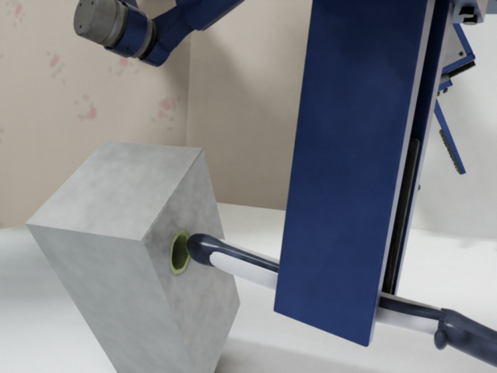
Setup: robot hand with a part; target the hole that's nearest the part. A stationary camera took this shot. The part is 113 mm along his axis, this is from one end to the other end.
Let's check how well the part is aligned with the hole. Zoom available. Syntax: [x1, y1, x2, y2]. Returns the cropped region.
[140, 160, 310, 330]
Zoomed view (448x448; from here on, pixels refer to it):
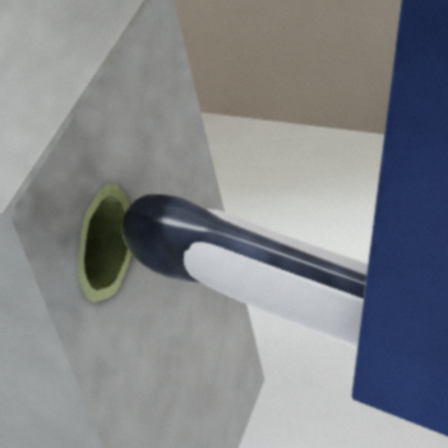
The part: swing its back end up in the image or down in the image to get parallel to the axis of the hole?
up
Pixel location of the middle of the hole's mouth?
[107, 243]
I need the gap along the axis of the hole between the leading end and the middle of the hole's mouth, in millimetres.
3.7
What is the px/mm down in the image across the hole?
7.8
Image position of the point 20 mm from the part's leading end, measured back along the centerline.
[263, 265]
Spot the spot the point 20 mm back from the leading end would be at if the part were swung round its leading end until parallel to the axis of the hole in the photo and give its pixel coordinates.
[283, 247]
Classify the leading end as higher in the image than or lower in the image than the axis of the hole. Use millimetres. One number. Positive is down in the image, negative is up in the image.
-2.8
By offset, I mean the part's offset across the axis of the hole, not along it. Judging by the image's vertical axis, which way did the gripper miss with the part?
Up
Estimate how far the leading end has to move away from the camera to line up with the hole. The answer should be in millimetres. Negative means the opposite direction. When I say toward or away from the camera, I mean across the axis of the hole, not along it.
-0.9
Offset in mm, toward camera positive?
-0.9 mm
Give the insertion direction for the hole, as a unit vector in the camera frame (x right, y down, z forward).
[-0.94, -0.09, 0.32]
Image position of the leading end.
[139, 226]
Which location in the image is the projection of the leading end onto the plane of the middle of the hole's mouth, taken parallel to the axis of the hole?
[113, 222]
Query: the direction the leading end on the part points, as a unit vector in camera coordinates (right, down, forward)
[-0.82, -0.17, 0.54]
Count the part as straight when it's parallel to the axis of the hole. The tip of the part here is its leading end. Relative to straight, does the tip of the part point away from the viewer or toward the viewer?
away
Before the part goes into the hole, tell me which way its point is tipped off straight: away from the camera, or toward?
Away
